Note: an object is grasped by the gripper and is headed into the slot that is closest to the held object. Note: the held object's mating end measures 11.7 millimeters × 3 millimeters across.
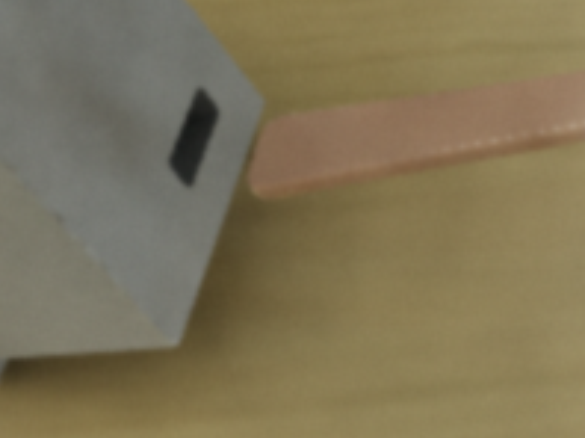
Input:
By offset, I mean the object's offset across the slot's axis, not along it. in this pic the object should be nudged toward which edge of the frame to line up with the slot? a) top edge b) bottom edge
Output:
a

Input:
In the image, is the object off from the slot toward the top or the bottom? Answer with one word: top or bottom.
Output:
bottom

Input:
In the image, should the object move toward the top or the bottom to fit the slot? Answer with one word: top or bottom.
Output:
top

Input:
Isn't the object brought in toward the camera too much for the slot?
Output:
Yes
